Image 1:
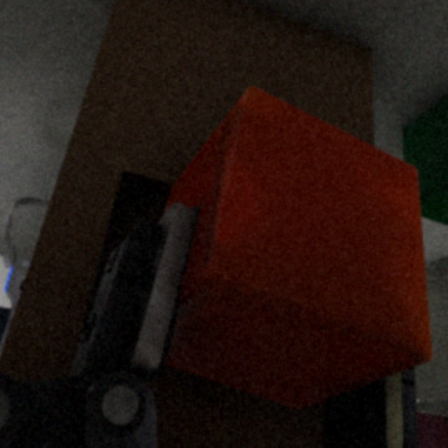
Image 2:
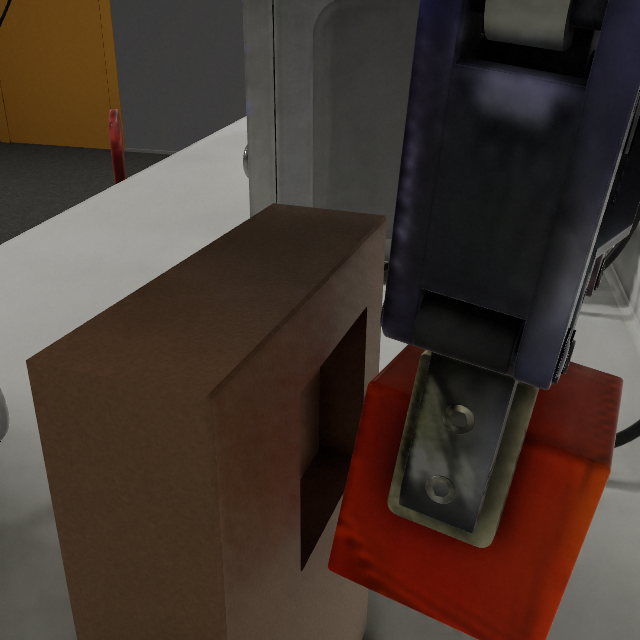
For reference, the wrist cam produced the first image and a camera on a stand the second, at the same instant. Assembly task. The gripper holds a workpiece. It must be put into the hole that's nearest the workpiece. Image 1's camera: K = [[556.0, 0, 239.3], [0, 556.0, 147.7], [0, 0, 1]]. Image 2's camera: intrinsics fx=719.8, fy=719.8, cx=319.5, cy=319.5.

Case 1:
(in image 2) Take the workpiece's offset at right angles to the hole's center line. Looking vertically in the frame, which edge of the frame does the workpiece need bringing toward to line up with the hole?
The bottom edge
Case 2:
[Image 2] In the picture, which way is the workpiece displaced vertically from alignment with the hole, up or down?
Up
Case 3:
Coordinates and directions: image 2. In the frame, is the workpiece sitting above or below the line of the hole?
Above
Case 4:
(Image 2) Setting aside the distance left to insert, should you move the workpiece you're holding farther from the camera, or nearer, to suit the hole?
Farther
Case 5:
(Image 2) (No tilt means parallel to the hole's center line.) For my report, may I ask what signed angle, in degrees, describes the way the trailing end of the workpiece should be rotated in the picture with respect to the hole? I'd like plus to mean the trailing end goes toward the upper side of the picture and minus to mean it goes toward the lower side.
+9°
